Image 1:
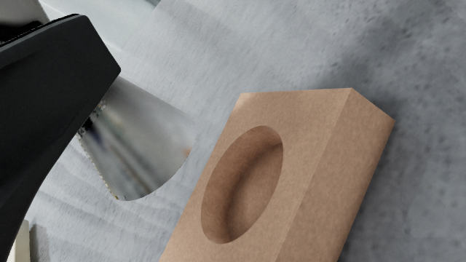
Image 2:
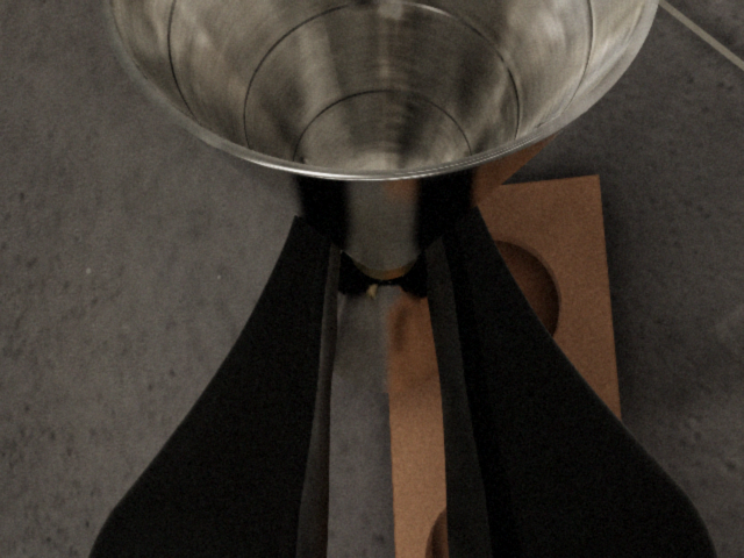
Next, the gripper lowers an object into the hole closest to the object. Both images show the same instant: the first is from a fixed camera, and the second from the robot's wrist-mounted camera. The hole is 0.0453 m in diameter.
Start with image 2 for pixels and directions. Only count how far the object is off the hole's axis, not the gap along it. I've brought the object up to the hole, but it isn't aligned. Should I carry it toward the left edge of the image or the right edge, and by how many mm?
The right edge, 25.4 mm

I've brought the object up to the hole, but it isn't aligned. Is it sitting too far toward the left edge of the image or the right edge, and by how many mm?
The left edge, 25.4 mm

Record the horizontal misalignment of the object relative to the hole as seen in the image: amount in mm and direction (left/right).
25.4 mm left

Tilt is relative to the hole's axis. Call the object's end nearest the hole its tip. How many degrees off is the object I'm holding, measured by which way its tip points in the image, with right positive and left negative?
-13°

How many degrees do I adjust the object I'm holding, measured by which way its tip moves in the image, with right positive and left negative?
13°

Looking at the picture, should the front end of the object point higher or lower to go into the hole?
higher

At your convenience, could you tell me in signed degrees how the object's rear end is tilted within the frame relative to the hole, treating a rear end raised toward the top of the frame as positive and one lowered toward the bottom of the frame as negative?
+14°

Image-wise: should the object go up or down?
Up

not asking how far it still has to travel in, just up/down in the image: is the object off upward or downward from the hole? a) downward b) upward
a
